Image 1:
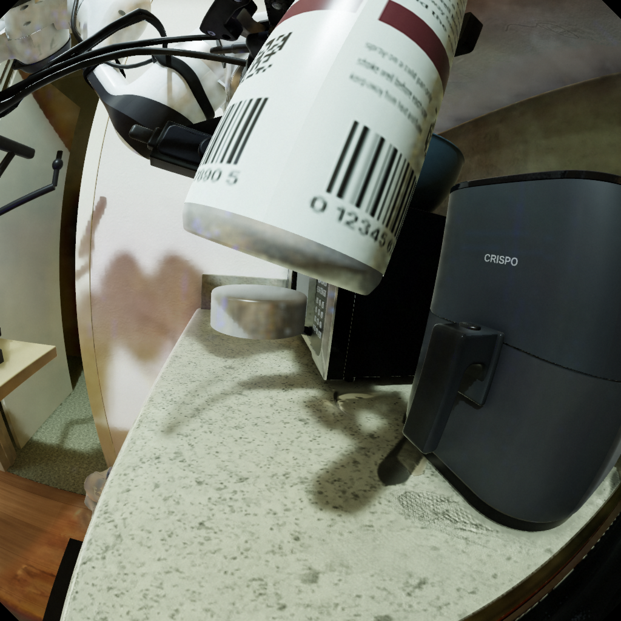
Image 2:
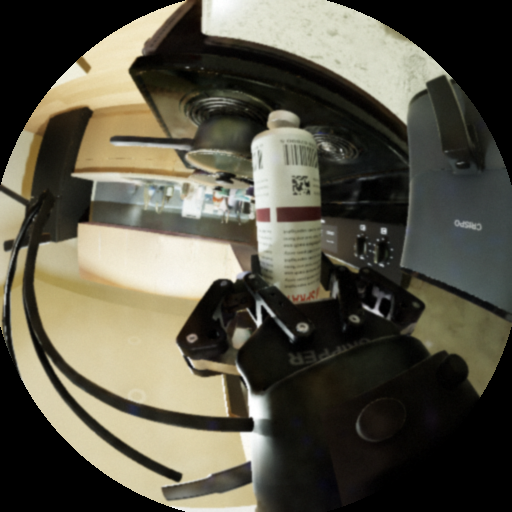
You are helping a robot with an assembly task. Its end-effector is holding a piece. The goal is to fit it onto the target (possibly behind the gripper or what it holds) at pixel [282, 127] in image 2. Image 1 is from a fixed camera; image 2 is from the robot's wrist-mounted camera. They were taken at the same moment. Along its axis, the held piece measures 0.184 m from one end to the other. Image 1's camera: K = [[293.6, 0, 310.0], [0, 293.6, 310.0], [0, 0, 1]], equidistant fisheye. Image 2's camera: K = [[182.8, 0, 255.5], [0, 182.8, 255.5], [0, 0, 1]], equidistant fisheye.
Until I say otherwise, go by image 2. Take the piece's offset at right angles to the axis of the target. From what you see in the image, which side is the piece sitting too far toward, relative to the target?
The right

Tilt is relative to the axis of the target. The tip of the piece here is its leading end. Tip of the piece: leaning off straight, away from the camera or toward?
Toward

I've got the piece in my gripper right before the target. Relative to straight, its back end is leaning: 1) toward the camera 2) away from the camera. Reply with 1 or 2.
2

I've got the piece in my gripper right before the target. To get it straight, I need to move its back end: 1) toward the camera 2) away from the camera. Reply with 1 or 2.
1

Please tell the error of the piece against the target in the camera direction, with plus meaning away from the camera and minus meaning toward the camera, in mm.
+5 mm

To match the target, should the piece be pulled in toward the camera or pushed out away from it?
Pulled in

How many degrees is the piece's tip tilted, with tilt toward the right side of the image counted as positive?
-14°

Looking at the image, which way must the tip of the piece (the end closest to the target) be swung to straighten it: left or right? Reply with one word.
right
